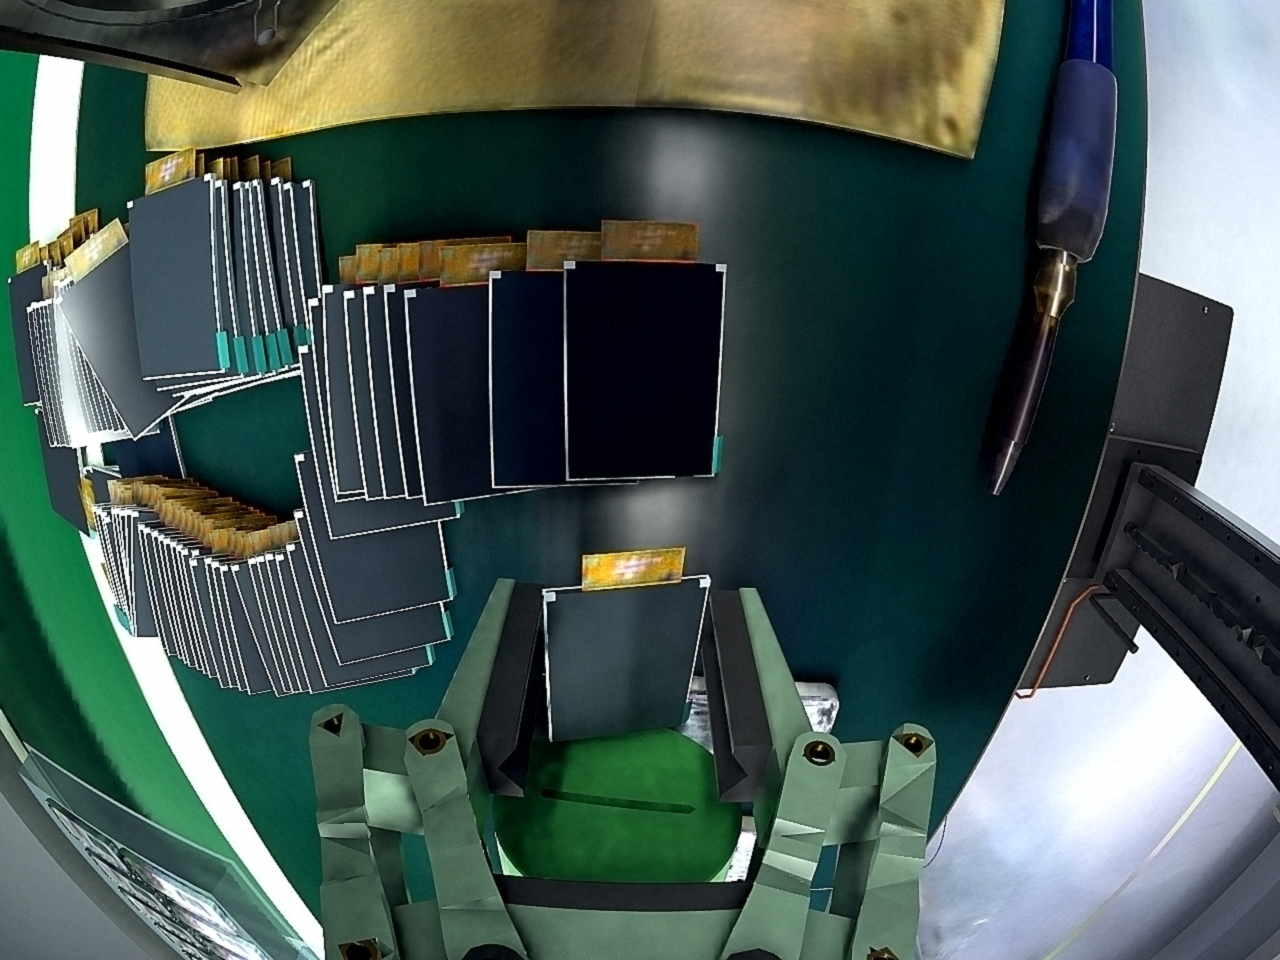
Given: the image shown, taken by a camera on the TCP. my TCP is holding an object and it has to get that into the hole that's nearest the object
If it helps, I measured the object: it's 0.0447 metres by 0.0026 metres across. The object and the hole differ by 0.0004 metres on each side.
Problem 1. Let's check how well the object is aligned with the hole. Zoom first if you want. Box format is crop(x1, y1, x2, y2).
crop(390, 430, 830, 870)
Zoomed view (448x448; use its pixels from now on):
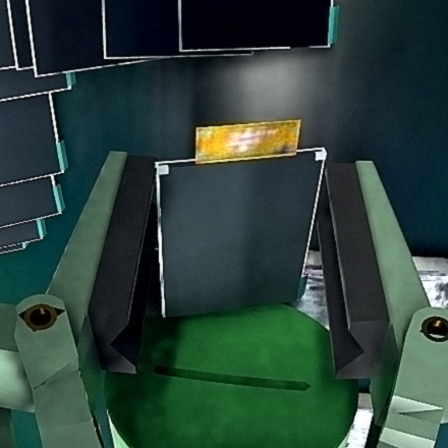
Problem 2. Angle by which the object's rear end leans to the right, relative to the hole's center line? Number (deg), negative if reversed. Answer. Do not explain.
0
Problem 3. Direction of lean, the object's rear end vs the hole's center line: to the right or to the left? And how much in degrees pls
0 degrees
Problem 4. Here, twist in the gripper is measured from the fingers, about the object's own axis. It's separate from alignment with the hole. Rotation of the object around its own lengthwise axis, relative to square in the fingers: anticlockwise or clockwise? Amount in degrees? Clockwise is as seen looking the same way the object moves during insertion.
13 degrees anticlockwise
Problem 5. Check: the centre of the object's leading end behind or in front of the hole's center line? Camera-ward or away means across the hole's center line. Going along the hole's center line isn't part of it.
behind
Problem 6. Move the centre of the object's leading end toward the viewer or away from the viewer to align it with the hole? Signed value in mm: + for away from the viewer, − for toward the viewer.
-24
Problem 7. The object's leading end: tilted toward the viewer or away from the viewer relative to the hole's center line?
away
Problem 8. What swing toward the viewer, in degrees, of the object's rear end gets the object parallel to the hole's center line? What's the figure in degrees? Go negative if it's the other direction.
-7
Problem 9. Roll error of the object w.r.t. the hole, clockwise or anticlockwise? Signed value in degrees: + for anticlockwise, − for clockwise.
19
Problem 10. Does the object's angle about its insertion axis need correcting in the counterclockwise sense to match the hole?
No.
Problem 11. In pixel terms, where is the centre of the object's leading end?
(234, 308)
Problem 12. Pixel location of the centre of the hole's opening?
(231, 379)
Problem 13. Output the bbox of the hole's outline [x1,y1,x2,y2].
[154, 366, 311, 390]
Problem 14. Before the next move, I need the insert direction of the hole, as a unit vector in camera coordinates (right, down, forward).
[-0.06, 0.93, 0.38]
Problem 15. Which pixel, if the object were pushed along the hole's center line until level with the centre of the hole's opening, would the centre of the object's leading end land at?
(234, 321)
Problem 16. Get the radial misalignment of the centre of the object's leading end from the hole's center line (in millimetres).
24
